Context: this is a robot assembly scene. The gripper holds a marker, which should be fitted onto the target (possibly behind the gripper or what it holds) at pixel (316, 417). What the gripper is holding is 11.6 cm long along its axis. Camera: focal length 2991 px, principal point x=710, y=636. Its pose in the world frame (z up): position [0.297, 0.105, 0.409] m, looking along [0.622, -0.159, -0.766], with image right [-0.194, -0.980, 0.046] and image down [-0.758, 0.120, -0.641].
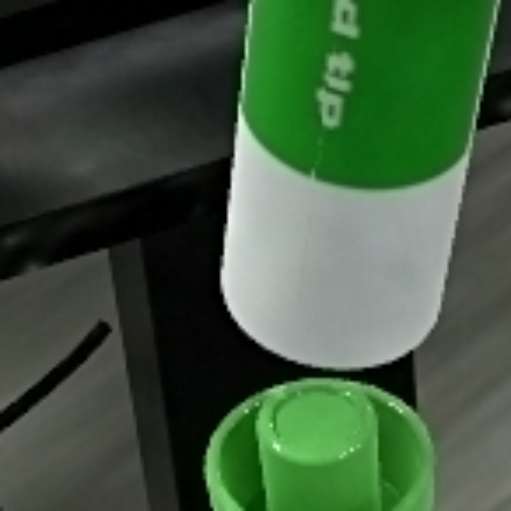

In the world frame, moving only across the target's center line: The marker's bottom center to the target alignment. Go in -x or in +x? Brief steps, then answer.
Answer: Move right ≈ -1.8 mm, along [-0.06, -1.00, 0.00]
Move away from the camera ≈ -0.8 mm, along [1.00, -0.06, 0.00]
x: -1.8 × -0.06 + -0.8 × 1.0 = -0.7 mm
Answer: -x
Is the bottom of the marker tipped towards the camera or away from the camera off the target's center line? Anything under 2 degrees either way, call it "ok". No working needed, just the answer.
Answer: ok
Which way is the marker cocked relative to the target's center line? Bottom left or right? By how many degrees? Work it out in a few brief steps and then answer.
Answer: Bottom at x=330, y=295
20 mm back along its center line: x=360, y=99
If it were straight, that would be at x=316, y=94
The difference has a component of 43.6 px right
At about 13.86 px/mm, that's 43.6 / 13.86 = 3.1 mm
Its tail end leans asin(3.1 / 20) = 9° that way, so its bottom points left
Answer: left, 9 degrees
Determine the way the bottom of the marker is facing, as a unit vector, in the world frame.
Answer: [0.03, 0.16, -0.99]
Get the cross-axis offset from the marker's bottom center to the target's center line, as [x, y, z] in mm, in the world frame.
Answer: [-0.7, 1.9, 0.0]
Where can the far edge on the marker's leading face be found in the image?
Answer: x=324, y=219
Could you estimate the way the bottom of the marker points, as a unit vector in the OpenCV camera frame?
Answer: [-0.20, 0.63, 0.75]
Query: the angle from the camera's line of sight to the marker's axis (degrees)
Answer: 46 degrees
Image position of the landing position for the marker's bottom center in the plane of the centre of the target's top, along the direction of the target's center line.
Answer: x=338, y=408
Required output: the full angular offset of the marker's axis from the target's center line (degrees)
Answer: 9 degrees
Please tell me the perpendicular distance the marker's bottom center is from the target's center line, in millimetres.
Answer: 2.0 mm
